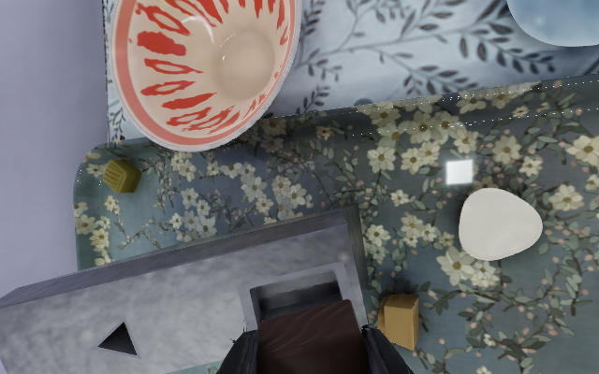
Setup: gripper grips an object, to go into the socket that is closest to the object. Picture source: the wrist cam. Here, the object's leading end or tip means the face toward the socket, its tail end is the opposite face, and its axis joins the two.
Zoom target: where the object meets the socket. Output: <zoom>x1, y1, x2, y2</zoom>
<zoom>200, 184, 390, 374</zoom>
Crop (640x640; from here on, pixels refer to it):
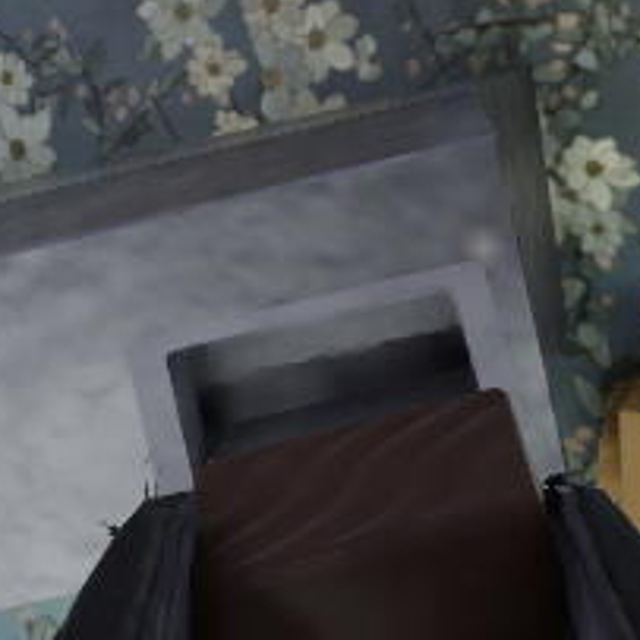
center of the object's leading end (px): (369, 481)
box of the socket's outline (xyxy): [156, 281, 489, 489]
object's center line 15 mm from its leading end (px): (372, 580)
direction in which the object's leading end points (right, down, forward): [0.02, -0.14, 0.99]
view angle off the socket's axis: 31°
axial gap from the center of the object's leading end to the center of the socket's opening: 23 mm
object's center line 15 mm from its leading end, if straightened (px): (382, 588)
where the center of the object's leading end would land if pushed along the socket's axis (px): (354, 362)

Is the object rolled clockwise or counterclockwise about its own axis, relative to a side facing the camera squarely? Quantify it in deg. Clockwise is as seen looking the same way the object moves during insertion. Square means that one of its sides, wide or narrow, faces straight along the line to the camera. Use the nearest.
14° counterclockwise

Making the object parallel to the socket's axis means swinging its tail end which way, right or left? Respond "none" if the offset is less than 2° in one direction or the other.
right

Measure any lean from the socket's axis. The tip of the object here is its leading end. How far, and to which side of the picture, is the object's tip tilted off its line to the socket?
3° to the right

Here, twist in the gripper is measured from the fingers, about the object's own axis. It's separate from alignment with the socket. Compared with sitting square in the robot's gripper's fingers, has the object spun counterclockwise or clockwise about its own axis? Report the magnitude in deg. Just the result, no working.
14° counterclockwise

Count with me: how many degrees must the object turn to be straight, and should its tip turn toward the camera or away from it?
3 degrees, toward the camera.

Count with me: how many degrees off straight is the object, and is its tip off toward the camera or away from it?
3 degrees, away from the camera.

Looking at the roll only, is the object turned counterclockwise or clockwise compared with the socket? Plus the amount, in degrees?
3° counterclockwise

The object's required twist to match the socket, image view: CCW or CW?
CW

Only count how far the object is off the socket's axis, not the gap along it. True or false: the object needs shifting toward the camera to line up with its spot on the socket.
False

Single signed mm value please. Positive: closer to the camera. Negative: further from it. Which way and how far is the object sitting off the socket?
3
